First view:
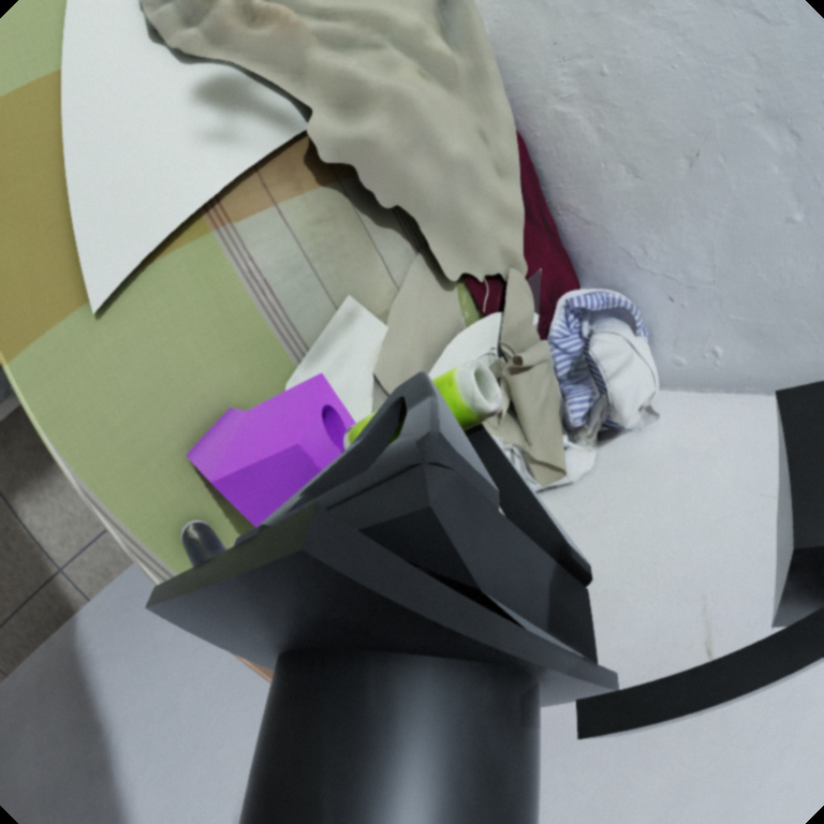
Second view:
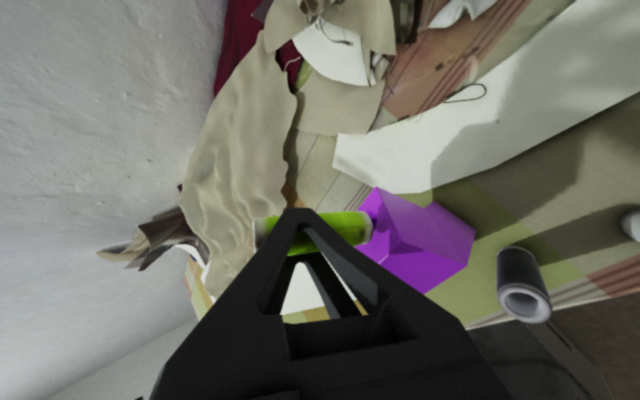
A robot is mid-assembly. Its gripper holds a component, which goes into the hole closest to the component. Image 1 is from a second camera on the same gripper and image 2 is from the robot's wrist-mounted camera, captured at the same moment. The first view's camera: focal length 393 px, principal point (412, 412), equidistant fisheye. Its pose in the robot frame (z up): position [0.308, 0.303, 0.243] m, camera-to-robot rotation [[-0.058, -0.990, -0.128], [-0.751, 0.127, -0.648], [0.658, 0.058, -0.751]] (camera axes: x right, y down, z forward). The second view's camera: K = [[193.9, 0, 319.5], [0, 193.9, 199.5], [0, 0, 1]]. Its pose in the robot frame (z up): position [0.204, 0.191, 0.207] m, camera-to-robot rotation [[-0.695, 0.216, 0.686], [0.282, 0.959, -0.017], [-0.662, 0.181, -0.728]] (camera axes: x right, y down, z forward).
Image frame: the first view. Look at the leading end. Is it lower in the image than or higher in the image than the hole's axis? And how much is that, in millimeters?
lower, 13 mm

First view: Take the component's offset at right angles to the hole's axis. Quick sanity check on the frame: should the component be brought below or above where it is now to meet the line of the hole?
Above

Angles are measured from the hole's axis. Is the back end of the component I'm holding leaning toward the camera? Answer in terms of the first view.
Yes.

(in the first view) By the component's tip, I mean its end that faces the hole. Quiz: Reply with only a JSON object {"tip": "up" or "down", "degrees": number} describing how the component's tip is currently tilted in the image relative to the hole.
{"tip": "down", "degrees": 4}

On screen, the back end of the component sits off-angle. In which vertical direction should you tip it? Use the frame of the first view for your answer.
Down

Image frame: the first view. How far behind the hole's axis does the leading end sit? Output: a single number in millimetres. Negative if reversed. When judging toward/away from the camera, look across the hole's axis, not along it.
-8
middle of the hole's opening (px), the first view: (335, 426)
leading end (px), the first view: (360, 448)
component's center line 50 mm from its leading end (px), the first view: (452, 403)
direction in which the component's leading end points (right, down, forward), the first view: [-0.73, 0.37, 0.58]
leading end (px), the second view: (363, 227)
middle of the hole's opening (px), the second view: (366, 225)
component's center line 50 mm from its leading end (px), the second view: (284, 235)
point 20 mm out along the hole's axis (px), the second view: (342, 215)
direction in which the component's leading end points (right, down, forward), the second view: [0.93, -0.04, 0.37]
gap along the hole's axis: 11 mm
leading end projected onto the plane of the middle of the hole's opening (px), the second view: (377, 232)
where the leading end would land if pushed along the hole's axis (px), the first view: (340, 456)
